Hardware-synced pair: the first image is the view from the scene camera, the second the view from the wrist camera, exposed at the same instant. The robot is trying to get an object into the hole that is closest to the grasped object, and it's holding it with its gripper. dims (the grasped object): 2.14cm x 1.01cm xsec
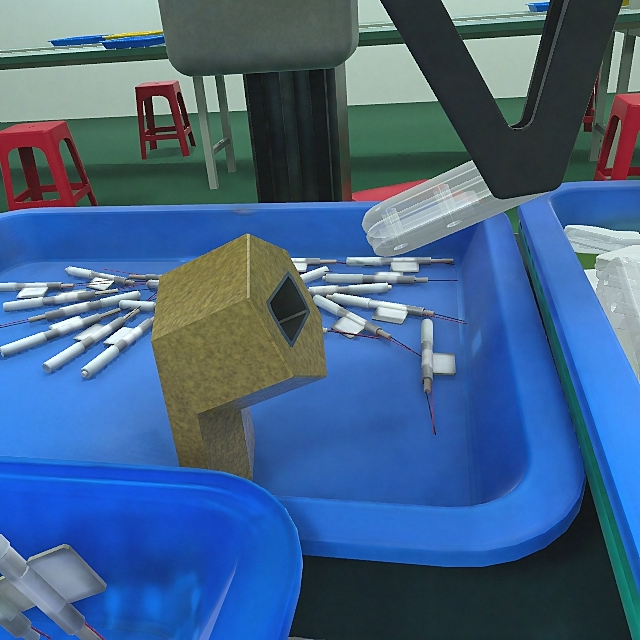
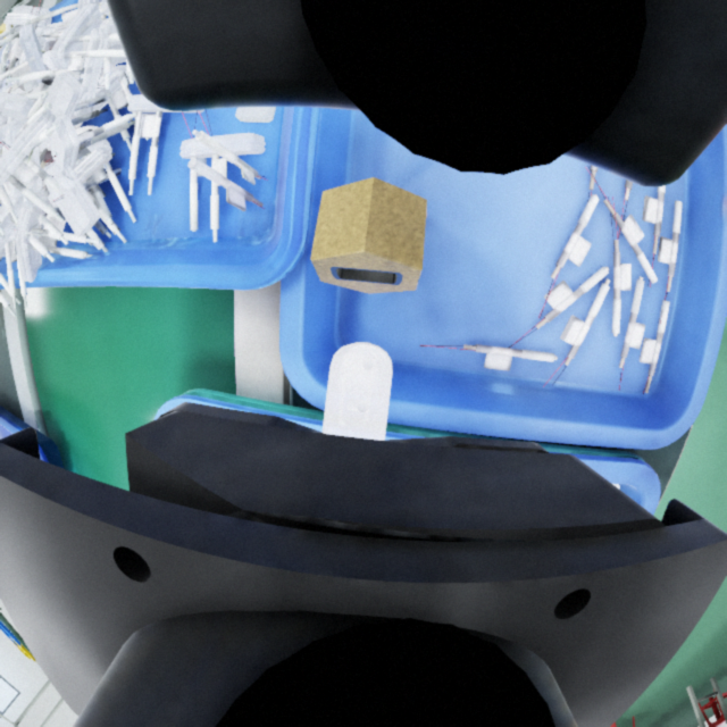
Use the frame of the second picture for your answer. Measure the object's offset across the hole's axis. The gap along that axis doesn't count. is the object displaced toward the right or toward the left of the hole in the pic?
toward the right
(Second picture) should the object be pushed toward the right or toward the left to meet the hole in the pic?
toward the left
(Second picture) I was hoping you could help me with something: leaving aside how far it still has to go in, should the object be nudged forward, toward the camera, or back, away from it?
back
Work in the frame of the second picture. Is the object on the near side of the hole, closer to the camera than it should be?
Yes
